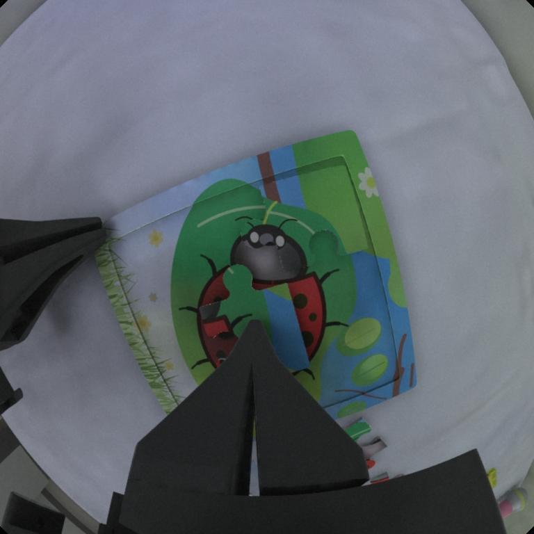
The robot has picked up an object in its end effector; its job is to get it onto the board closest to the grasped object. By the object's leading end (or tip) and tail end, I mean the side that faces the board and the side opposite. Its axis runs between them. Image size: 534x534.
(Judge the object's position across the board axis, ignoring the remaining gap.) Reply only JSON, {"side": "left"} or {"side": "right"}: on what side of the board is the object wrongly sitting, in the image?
{"side": "left"}
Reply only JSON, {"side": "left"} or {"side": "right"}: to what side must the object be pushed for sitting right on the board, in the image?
{"side": "right"}
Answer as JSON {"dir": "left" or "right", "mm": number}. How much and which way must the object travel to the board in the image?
{"dir": "right", "mm": 1.0}
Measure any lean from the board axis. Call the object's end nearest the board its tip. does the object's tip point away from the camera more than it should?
yes
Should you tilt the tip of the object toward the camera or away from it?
toward
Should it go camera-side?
Yes.
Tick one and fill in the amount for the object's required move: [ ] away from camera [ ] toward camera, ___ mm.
Toward camera, 6.1 mm
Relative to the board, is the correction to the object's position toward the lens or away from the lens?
Toward the lens
